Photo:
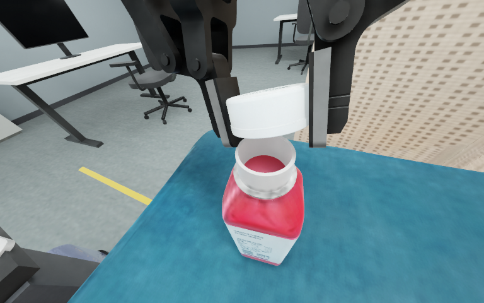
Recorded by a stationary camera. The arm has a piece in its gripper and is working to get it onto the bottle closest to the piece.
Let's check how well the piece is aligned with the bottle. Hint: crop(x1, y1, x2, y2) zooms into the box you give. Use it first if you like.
crop(210, 80, 340, 210)
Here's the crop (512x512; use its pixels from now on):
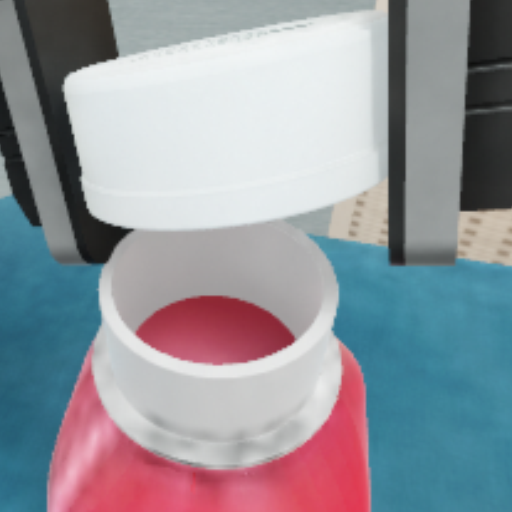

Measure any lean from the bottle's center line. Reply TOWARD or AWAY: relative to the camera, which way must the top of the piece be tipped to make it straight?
TOWARD

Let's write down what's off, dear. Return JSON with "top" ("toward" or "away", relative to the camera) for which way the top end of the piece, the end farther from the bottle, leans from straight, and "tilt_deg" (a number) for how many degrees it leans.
{"top": "away", "tilt_deg": 20}

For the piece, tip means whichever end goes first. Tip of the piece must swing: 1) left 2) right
1

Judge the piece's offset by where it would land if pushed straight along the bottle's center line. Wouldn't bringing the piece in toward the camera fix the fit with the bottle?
Yes

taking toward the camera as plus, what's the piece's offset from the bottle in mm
-6.7 mm
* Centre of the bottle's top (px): (215, 279)
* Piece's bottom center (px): (233, 176)
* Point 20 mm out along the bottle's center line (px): (217, 160)
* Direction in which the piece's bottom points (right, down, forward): [0.19, 0.90, 0.39]
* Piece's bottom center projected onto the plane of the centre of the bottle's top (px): (229, 248)
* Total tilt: 22°
